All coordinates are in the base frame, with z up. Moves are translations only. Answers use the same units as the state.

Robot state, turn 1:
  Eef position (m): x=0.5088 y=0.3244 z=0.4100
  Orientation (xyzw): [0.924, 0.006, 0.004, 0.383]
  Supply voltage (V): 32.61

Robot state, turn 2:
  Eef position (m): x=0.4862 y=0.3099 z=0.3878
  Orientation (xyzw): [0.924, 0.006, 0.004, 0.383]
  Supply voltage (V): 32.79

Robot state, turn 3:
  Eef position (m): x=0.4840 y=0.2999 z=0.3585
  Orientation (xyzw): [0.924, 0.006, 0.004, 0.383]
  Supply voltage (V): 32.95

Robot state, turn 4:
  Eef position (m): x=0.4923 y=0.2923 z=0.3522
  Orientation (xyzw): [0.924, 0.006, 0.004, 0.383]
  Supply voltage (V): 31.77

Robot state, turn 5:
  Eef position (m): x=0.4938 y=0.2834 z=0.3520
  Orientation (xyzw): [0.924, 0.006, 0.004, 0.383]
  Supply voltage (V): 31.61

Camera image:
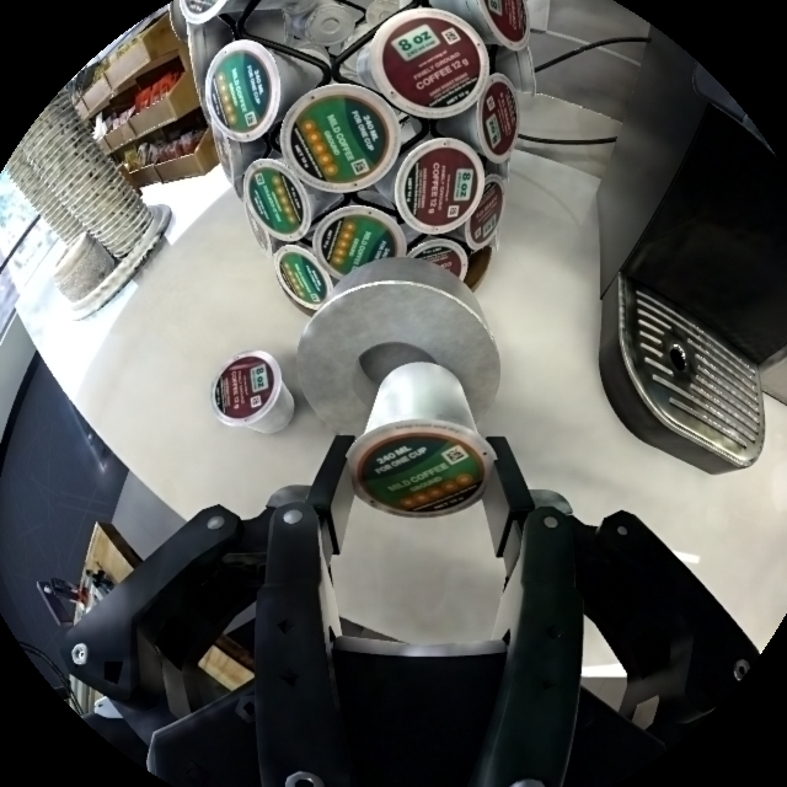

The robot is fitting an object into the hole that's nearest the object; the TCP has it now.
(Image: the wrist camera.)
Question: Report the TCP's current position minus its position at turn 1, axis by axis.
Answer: x=-0.0150 y=-0.0410 z=-0.0580

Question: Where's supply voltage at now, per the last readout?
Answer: 31.61 V

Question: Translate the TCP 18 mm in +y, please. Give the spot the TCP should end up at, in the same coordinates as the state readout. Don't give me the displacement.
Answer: x=0.4938 y=0.3014 z=0.3520
